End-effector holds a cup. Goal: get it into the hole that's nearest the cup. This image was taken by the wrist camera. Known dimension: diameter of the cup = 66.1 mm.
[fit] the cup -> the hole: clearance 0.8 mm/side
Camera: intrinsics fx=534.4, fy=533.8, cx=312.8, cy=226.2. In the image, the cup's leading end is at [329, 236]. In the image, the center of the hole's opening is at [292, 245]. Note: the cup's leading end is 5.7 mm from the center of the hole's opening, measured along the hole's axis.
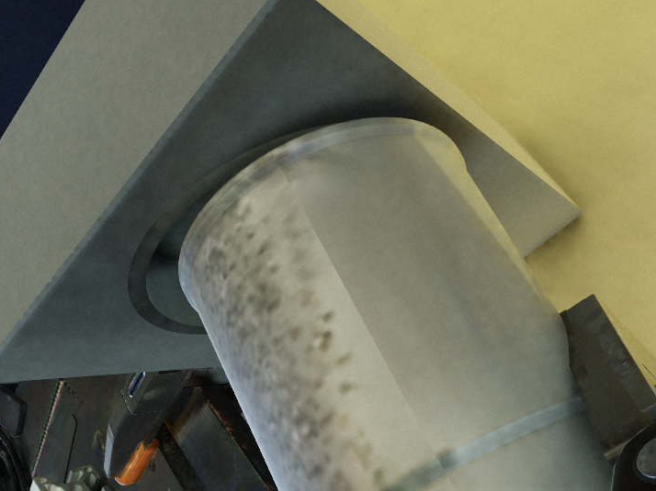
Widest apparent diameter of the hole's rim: 297 px
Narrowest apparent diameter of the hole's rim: 147 px
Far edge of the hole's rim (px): [323, 293]
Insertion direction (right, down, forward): [-0.44, -0.75, 0.49]
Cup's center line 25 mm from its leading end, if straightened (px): [387, 334]
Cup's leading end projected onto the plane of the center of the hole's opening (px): [317, 216]

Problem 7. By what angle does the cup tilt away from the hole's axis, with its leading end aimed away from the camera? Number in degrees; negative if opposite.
+5

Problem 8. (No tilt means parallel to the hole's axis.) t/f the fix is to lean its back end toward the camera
false

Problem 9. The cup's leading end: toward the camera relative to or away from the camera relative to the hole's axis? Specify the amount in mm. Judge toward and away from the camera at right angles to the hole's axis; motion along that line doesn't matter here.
Toward, 6 mm

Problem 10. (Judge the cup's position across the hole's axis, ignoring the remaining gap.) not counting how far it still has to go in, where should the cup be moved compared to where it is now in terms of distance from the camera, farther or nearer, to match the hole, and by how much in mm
farther, 6 mm

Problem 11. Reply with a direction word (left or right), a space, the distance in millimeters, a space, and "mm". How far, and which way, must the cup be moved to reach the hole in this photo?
left 8 mm

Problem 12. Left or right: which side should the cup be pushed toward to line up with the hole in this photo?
left

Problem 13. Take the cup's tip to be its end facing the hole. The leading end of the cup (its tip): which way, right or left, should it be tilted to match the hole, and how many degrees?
Left, 2°

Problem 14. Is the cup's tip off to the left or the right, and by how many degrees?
The right, 2°
